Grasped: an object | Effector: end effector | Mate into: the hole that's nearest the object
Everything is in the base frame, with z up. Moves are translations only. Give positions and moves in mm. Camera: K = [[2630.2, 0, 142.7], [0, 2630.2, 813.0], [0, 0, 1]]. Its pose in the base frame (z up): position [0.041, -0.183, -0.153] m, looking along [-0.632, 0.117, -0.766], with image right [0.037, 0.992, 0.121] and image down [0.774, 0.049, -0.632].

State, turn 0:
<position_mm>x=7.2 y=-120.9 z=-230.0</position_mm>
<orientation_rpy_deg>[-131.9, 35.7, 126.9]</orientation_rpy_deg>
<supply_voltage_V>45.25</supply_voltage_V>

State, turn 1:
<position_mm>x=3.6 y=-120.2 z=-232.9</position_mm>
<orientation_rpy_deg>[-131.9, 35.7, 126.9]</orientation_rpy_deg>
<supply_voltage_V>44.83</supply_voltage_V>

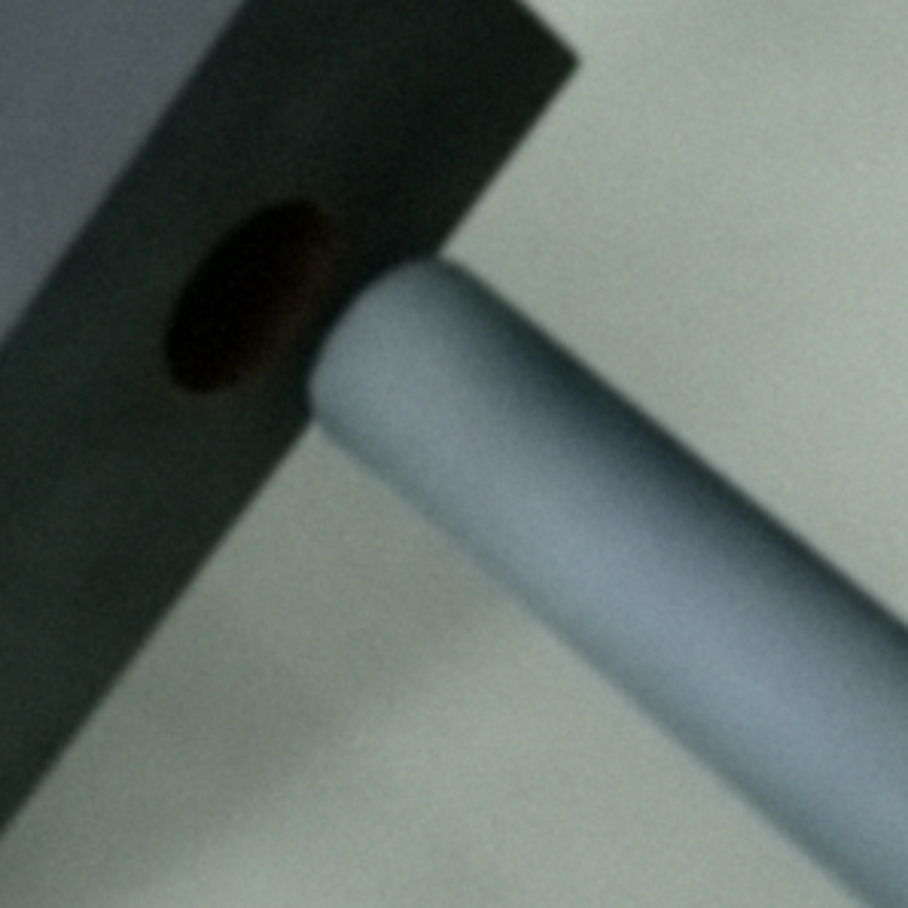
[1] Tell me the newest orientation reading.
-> [-131.9, 35.7, 126.9]
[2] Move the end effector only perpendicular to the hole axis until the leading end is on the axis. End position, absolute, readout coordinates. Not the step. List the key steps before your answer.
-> Now at x=3.6 y=-120.2 z=-232.9
Move by x=1.2 y=-1.5 z=-1.4
x: 3.6 + 1.2 = 4.8
y: -120.2 - 1.5 = -121.7
z: -232.9 - 1.4 = -234.3
So: x=4.8 y=-121.7 z=-234.3
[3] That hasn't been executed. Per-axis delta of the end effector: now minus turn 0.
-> x=-3.6 y=0.7 z=-2.9
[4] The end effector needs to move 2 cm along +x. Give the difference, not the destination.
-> x=20.0 y=0.0 z=0.0
